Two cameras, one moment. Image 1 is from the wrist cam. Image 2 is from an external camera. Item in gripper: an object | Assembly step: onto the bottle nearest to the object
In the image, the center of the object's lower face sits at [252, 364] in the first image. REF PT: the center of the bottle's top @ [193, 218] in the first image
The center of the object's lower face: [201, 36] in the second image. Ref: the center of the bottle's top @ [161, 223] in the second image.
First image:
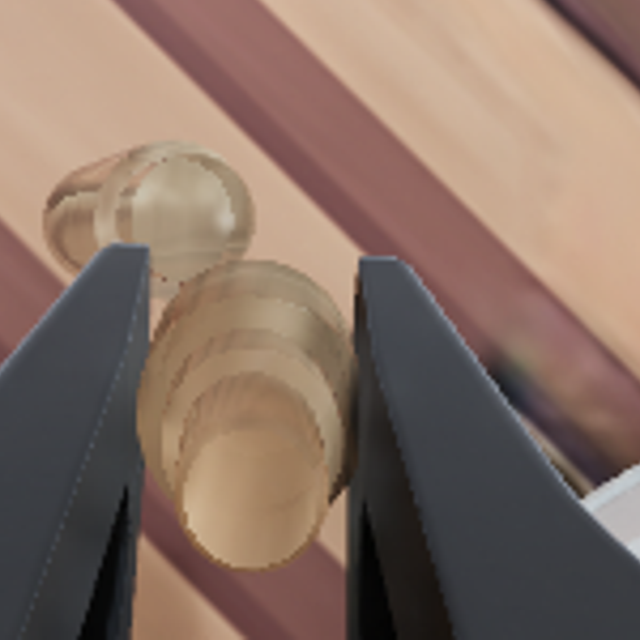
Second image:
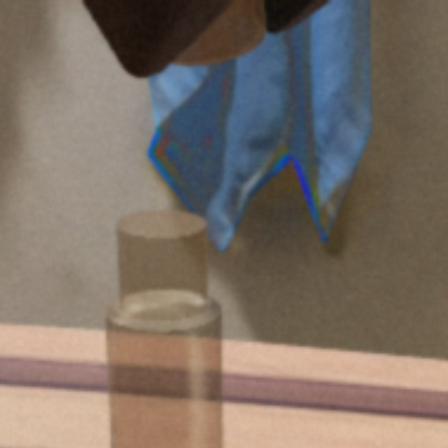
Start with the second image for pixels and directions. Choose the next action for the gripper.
Swing the object's back end 6° right and 13° to the far side, pivoting on its leading end. Move the object 5.0 mm left and 8.3 mm to the far side. Then guide it straight on.
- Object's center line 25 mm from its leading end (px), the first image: [250, 474]
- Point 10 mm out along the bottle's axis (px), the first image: [214, 217]
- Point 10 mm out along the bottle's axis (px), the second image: [158, 139]
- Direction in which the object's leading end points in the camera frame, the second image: [0.04, 0.76, 0.65]
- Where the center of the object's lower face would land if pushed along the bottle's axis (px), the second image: [205, 246]
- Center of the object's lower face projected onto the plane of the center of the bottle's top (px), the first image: [196, 342]
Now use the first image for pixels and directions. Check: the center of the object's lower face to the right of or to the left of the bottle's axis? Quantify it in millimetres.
Right, 0.2 mm
